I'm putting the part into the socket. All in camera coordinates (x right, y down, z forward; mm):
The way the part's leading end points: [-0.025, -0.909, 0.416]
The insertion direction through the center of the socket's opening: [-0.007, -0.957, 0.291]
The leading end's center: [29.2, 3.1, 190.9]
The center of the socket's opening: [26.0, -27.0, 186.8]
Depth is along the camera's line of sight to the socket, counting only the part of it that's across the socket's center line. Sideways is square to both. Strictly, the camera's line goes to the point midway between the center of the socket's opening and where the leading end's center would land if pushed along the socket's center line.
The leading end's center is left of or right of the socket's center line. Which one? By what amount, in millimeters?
1.0 mm right

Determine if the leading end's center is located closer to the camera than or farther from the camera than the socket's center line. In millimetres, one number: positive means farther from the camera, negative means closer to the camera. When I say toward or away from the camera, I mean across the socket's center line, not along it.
12.9

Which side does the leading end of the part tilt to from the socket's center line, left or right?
Left

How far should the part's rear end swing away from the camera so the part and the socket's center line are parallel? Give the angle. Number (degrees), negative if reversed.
7
